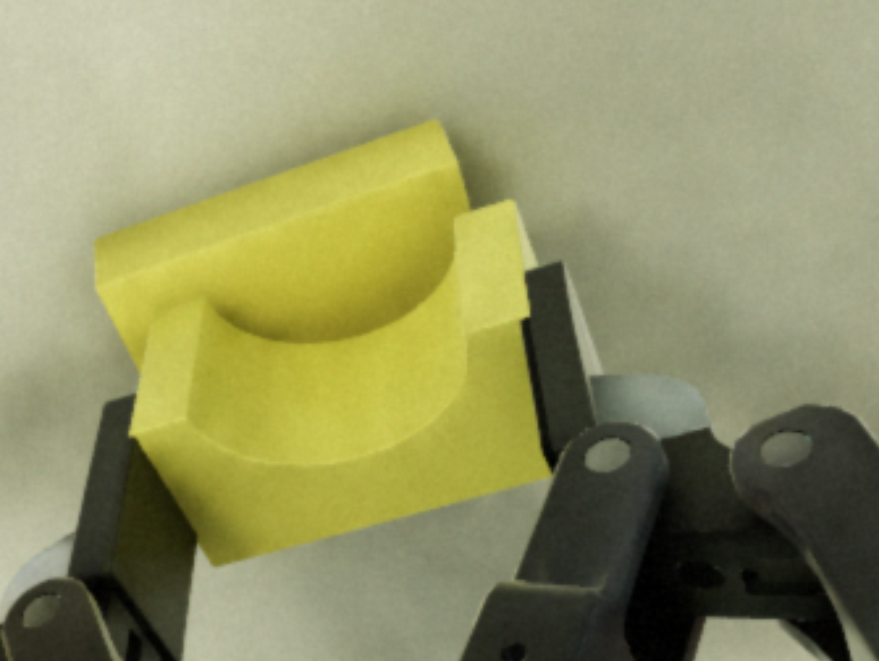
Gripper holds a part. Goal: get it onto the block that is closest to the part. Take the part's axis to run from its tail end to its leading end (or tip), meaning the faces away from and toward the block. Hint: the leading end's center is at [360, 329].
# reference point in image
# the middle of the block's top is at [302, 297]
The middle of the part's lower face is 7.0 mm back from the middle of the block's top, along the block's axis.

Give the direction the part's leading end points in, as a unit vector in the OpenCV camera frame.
[0.02, -0.64, 0.77]

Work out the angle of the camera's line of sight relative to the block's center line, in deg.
36

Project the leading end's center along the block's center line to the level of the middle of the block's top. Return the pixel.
[352, 304]

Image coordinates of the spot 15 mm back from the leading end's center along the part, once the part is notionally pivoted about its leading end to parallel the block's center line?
[377, 387]

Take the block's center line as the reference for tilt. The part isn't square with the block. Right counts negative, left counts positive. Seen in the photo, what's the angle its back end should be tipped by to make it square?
-10°

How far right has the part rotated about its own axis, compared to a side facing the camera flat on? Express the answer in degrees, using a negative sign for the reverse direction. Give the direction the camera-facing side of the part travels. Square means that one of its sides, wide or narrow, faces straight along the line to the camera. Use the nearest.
-21

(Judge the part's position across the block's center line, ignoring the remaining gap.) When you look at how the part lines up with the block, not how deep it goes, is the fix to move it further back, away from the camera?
No

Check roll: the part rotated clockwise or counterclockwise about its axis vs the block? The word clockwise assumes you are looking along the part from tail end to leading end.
Counterclockwise

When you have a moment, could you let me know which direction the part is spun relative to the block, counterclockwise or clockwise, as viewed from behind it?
Counterclockwise

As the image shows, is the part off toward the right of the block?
Yes
